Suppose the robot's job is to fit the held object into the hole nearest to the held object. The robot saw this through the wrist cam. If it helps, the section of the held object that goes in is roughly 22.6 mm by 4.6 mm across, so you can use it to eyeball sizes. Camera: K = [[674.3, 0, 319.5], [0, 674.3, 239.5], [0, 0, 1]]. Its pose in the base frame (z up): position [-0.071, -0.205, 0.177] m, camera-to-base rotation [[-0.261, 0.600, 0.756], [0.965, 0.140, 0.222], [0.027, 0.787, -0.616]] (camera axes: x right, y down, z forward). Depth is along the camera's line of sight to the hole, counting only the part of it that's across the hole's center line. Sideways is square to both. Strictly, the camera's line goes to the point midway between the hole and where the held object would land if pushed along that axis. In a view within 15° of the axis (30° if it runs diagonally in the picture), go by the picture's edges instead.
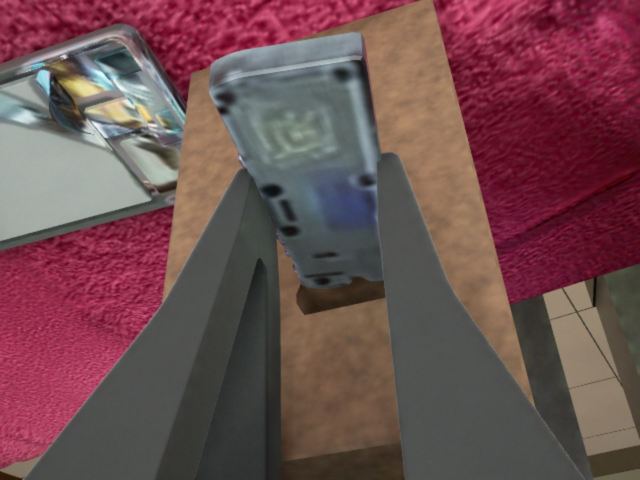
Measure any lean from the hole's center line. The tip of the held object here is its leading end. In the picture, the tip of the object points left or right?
left
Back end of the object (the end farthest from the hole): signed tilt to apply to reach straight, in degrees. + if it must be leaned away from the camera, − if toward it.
10°
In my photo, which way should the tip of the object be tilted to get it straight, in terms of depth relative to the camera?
Toward the camera
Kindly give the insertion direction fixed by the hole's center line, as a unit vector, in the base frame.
[0.83, 0.56, 0.00]
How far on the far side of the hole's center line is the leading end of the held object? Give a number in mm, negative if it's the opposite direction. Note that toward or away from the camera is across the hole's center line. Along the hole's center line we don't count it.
2.0
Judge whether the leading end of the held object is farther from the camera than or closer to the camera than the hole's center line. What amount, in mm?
farther, 2.0 mm
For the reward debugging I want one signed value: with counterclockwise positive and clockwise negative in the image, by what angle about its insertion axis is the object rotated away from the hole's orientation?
-3°
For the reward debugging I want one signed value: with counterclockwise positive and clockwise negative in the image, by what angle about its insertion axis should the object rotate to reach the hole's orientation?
3°
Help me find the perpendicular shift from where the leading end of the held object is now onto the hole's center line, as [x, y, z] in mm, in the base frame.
[-0.3, 0.4, 1.9]
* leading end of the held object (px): [351, 277]
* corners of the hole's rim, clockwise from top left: [296, 282], [413, 255], [419, 290], [296, 316]
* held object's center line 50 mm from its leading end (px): [303, 132]
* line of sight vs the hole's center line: 36°
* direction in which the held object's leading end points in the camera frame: [0.19, 0.49, 0.85]
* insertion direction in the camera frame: [0.32, 0.58, 0.75]
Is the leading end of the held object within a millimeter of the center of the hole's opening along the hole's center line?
yes
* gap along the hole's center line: 0.8 mm
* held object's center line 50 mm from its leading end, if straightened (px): [261, 110]
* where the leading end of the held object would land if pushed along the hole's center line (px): [352, 279]
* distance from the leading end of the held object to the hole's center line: 2.0 mm
